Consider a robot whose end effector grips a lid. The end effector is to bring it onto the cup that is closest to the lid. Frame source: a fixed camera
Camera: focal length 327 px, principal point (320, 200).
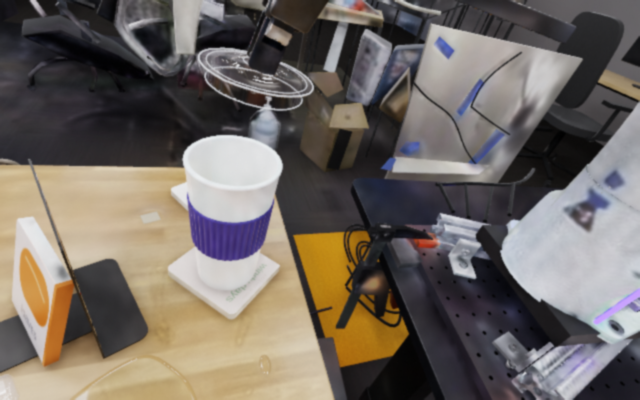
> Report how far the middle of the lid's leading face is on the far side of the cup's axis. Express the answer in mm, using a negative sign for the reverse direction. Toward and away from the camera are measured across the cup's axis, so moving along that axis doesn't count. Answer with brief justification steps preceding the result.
Bottom at (255, 87), cup at (234, 158)
Gap along the axis ≈ 65.7 mm
Pushed straight on, it lands at (248, 153)
Its miss has a component of 7.0 px to the far side
Scale that way ≈ 0.57 px/mm
Offset = 7.0 / 0.57 = 12.3 mm
So: 12.3

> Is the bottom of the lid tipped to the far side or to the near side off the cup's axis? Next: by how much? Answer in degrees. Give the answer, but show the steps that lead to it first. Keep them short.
If it were straight, the lid would be seen about 69° from end-on
It's seen about 70° from end-on
Its back end leans 70 - 69 = 1° to the far side, so its bottom points to the near side
So: 1° to the near side

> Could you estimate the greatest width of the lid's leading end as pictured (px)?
101

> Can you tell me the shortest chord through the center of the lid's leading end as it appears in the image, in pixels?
34

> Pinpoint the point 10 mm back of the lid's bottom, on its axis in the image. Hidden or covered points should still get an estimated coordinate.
(257, 76)

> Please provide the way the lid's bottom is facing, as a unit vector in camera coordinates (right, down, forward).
[-0.30, 0.77, 0.57]

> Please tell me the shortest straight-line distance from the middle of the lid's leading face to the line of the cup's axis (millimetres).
17.5
